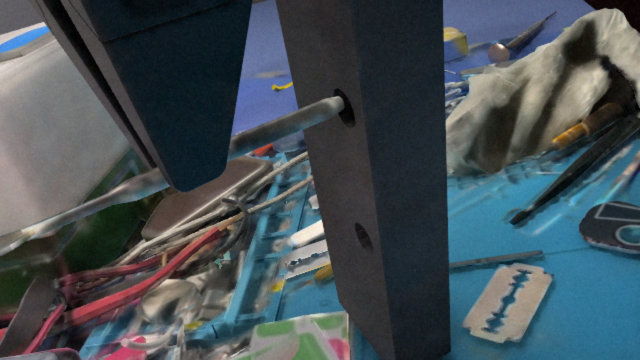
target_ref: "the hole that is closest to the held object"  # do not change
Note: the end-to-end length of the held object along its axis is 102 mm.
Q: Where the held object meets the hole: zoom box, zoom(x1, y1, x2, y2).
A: zoom(220, 30, 380, 190)
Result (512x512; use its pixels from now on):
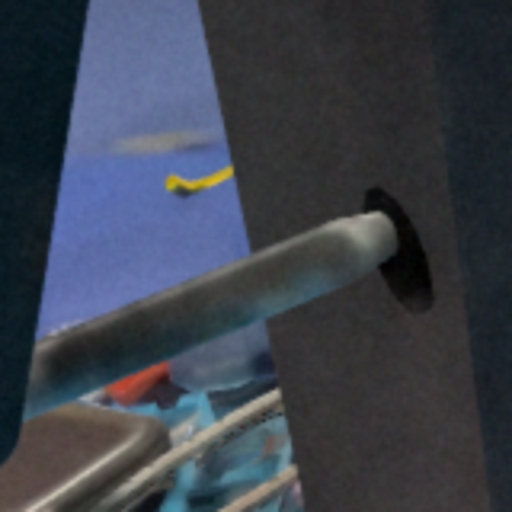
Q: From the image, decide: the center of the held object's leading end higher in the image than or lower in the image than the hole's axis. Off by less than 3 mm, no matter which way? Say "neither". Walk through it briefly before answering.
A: Leading end at (383,233), hole at (397,252)
Gap along the axis ≈ 1.0 mm
Pushed straight in, it lands at (395,228)
Its miss has a component of 23.4 px up in the image
Scale that way ≈ 13.51 px/mm
Offset = 23.4 / 13.51 = 1.7 mm
Answer: neither
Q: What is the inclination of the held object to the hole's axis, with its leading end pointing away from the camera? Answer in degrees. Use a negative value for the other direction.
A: 12
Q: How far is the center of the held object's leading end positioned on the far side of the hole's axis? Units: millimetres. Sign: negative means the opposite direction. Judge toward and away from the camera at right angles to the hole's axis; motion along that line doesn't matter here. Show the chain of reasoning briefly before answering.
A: Leading end at (383,233), hole at (397,252)
Gap along the axis ≈ 1.0 mm
Pushed straight in, it lands at (395,228)
Its miss has a component of 7.2 px towards the camera
Scale that way ≈ 4.8 px/mm
Offset = 7.2 / 4.8 = 1.5 mm
Answer: -1.5
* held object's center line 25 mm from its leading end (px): (100,362)
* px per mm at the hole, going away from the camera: 4.8
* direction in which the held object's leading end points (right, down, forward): [0.78, -0.41, 0.47]
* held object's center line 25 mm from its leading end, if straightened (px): (76,364)
